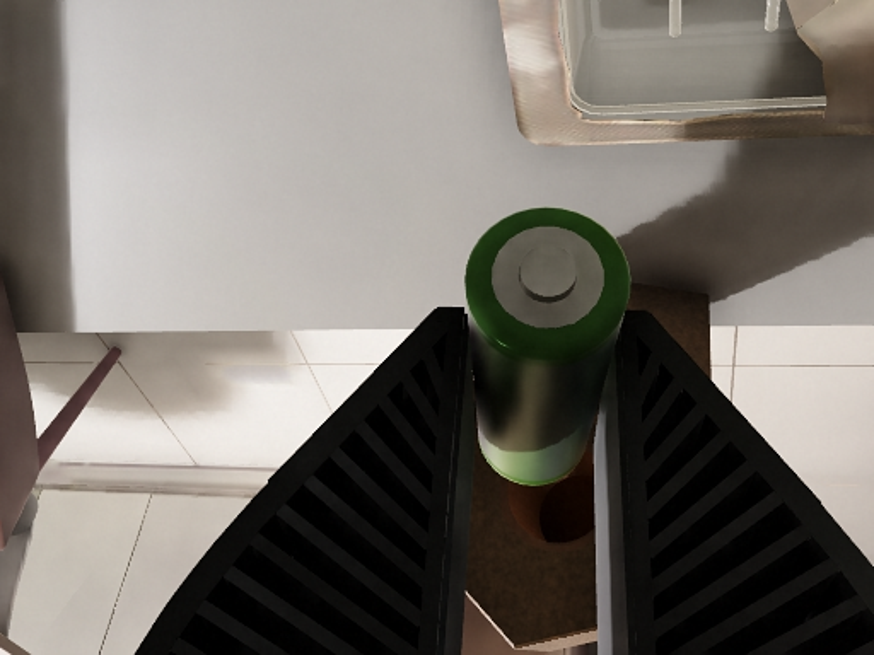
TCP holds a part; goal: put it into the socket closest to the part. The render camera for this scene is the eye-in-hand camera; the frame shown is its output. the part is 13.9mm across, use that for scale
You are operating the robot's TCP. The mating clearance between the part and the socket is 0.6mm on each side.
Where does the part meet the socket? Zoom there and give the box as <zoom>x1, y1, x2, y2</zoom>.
<zoom>240, 200, 650, 610</zoom>
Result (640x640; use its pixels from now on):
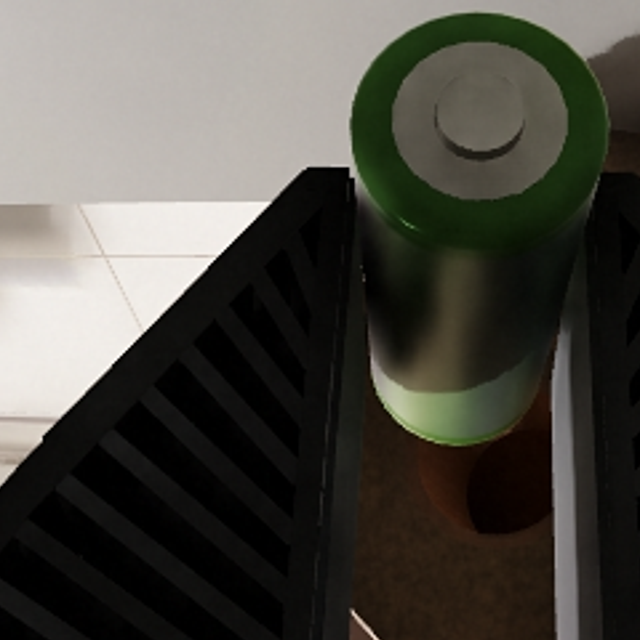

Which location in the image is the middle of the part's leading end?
(456, 364)

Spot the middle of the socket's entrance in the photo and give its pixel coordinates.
(495, 454)

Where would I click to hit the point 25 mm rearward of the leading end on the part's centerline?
(465, 265)

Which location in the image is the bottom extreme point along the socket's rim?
(498, 534)

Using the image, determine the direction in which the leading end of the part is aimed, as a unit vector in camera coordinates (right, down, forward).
[0.06, 0.37, 0.93]

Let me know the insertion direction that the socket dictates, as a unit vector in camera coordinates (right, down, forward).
[0.25, 0.30, 0.92]

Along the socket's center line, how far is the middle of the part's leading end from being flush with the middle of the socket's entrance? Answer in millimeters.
Can't tell exactly from nearly end-on: about 14 to 31 mm. A look from the side would help.

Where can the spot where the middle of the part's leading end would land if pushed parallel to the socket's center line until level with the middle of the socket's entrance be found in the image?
(498, 416)

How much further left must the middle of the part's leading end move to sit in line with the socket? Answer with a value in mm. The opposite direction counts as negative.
0

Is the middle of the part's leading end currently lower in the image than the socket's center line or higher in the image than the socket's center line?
Higher

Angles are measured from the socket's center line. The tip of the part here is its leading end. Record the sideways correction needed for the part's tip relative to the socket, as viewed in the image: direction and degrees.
Right, 11.1°

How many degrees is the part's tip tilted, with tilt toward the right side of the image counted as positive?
-11.1°

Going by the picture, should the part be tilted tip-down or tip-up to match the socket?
tip-up

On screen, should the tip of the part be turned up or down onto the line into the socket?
up
